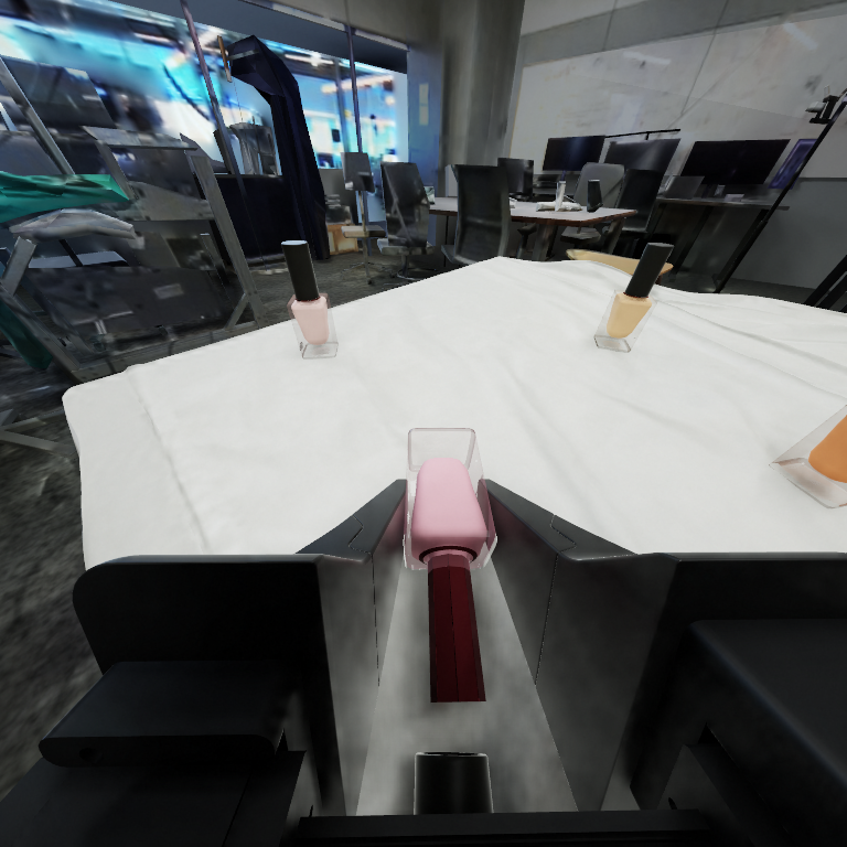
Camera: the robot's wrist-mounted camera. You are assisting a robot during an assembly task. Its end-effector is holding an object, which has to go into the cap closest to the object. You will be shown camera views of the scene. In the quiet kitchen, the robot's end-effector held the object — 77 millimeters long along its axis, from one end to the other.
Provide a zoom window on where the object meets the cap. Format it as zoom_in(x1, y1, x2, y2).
zoom_in(310, 460, 670, 820)
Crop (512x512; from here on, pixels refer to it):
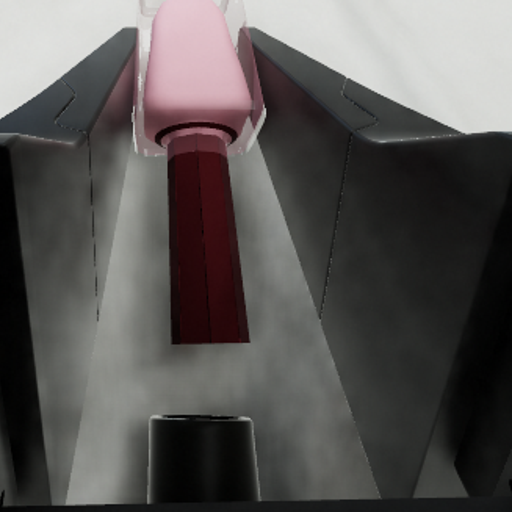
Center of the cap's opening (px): [200, 417]
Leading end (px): [210, 343]
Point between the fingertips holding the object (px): [181, 46]
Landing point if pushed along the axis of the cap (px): [215, 420]
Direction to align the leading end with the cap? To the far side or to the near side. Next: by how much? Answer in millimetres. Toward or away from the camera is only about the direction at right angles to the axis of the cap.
Unclear from this view: probably between 7.0 mm to the near side and 15.0 mm to the far side. A closer look or another angle would help.
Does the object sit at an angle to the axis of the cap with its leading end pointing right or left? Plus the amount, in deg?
Right, 1 degree
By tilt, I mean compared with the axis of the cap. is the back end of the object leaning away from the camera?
no
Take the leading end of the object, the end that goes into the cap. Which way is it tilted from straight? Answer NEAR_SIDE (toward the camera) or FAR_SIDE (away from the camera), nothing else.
FAR_SIDE
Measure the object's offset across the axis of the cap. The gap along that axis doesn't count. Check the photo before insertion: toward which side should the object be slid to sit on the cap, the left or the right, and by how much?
The left, 2.2 mm
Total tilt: 4 degrees
